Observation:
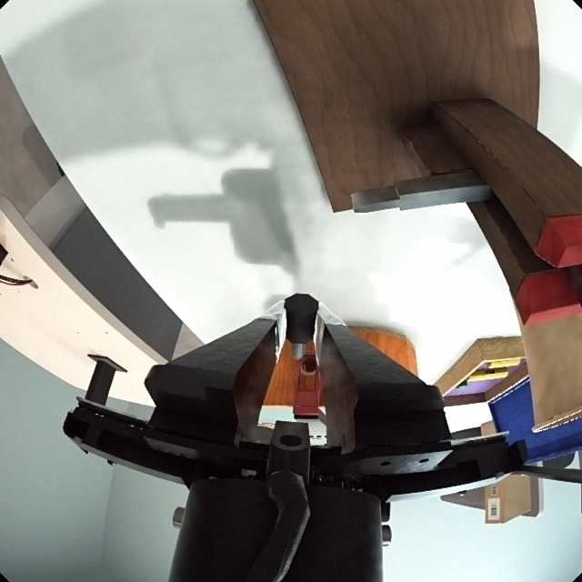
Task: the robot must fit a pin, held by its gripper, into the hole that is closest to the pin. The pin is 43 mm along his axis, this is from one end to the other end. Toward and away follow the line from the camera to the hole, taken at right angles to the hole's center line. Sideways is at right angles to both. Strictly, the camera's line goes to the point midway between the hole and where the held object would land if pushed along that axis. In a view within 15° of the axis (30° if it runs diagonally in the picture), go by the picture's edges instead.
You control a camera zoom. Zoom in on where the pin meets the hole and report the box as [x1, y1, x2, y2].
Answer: [250, 310, 350, 410]
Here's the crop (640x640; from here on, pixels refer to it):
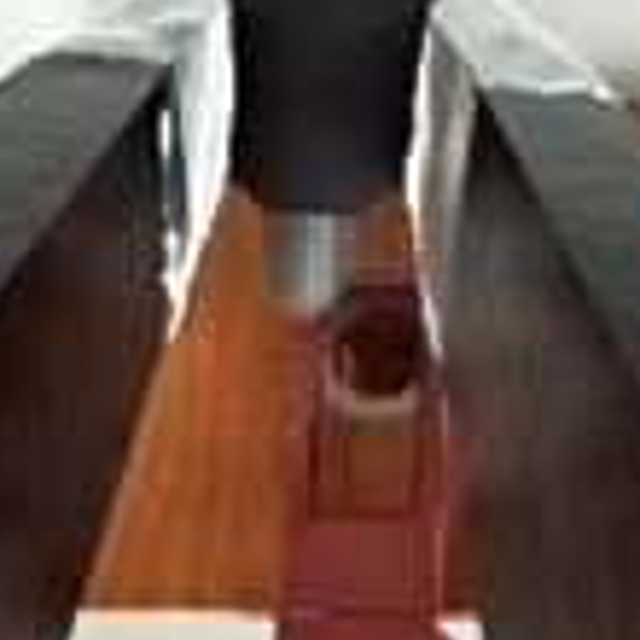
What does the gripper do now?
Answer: Tilt the pin's back end 19 degrees to the left and 3 degrees toward the viewer, pivoting on its leading end. Shift the pin 0.6 mm to the right and 2.1 mm toward the viewer. Then push it straight in.
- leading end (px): [302, 297]
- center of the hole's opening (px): [369, 401]
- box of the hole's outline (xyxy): [311, 291, 423, 514]
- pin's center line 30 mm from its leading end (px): [320, 74]
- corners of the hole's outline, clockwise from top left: [328, 295], [423, 291], [412, 513], [311, 514]
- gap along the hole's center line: 22.9 mm
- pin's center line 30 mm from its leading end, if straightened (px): [213, 139]
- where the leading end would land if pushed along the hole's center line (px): [354, 387]
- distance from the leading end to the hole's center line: 2.2 mm
